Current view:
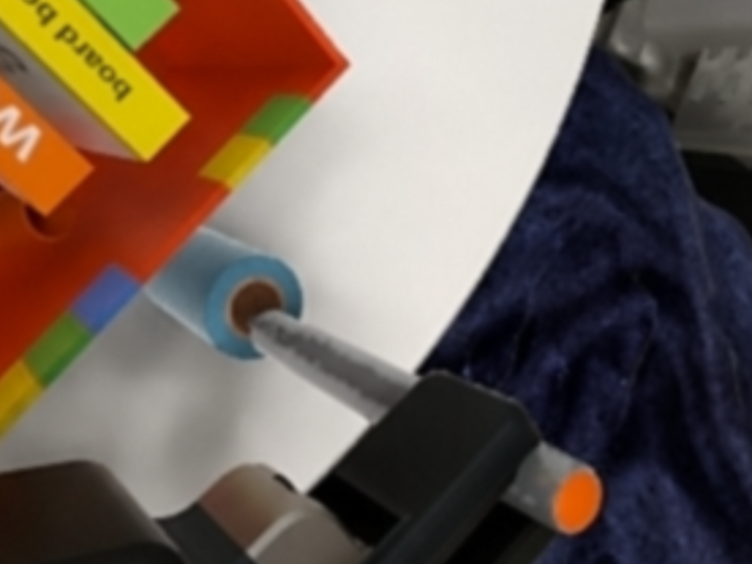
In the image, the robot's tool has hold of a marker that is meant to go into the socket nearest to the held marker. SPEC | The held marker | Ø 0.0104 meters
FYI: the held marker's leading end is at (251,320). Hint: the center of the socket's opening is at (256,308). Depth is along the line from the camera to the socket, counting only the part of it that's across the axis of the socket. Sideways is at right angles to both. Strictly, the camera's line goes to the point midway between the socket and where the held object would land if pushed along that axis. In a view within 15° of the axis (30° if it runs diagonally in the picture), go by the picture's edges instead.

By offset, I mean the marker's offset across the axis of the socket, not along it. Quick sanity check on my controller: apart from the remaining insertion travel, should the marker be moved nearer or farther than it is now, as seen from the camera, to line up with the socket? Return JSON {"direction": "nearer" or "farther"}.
{"direction": "farther"}

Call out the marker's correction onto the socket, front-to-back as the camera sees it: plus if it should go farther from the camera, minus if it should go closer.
+2 mm

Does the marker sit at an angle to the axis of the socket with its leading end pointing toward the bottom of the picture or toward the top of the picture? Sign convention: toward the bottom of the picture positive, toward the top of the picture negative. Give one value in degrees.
1
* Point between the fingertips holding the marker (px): (503,433)
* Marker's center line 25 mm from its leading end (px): (302,349)
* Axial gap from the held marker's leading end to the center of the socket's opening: 6 mm
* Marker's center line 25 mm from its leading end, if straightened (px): (302,351)
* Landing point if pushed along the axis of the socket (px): (241,314)
